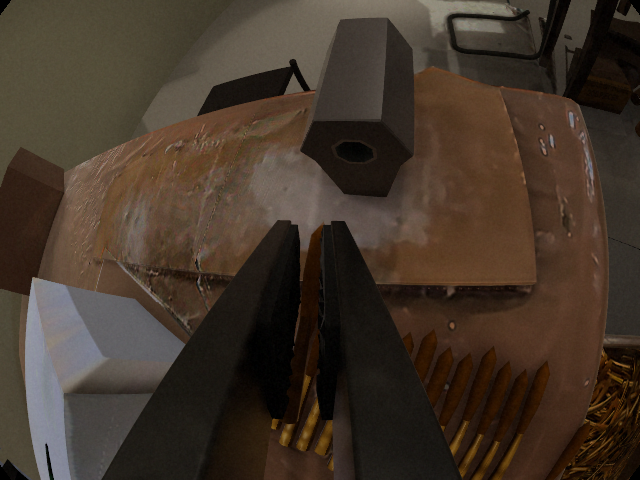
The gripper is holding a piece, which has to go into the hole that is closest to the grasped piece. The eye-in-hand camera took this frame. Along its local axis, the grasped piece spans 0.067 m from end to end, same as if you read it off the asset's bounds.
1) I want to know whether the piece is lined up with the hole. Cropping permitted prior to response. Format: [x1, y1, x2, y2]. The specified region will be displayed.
[250, 130, 480, 360]
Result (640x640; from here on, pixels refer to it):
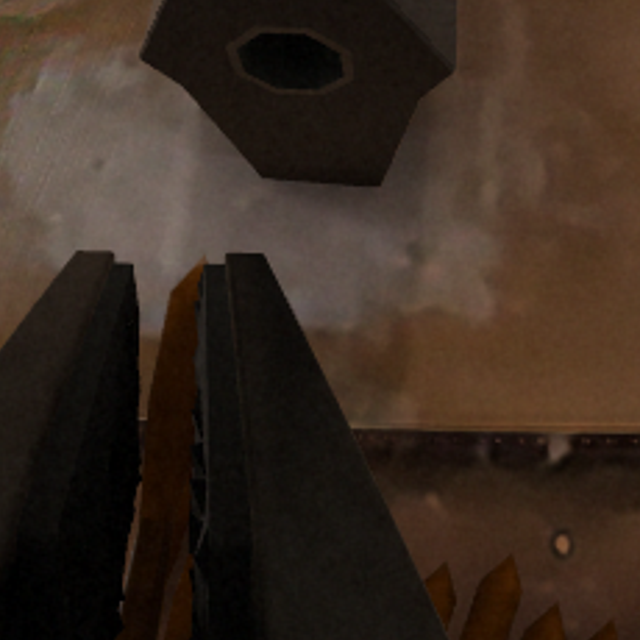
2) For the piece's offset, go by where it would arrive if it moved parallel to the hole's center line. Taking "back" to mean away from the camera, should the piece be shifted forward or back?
forward
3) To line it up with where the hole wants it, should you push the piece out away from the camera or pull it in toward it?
Pull in
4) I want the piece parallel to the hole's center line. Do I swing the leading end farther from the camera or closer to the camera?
Farther
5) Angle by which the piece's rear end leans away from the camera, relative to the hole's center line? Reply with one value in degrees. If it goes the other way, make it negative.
4
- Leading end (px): [204, 254]
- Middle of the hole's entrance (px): [290, 62]
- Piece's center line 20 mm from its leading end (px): [173, 429]
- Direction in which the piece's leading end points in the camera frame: [0.17, -0.97, 0.14]
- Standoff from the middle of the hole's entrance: 21.6 mm
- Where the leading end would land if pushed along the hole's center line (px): [235, 89]
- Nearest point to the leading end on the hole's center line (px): [262, 241]
